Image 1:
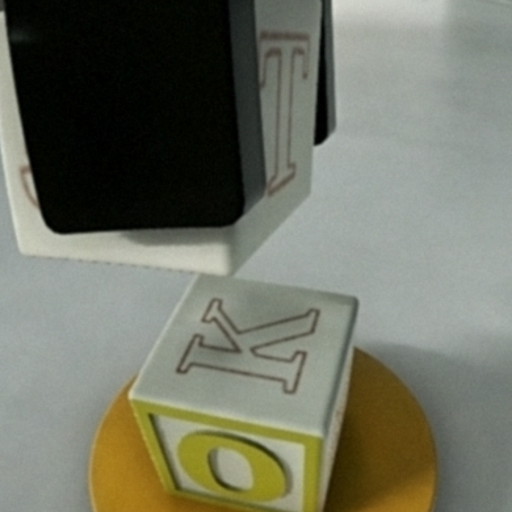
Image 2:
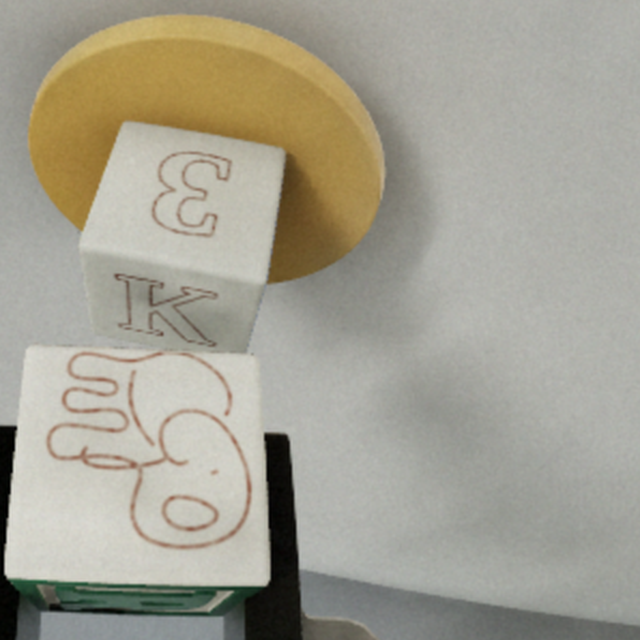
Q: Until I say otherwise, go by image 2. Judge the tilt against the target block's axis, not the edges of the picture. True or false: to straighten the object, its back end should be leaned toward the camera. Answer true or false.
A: false
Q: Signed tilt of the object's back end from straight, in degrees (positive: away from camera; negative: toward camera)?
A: -4°
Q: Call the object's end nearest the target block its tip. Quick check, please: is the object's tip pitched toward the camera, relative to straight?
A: No
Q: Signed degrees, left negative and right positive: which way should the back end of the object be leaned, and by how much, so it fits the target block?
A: -12°
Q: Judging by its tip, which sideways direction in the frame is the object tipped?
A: Left
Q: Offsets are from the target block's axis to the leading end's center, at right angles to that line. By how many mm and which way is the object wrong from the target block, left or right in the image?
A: 1.3 mm left
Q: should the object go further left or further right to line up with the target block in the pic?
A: further right
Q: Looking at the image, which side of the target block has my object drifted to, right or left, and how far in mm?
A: Left, 1.3 mm
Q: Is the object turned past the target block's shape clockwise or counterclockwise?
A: clockwise
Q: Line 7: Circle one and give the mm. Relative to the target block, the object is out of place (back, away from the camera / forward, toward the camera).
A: Forward, toward the camera, 9.7 mm
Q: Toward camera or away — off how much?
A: 9.7 mm toward the camera.
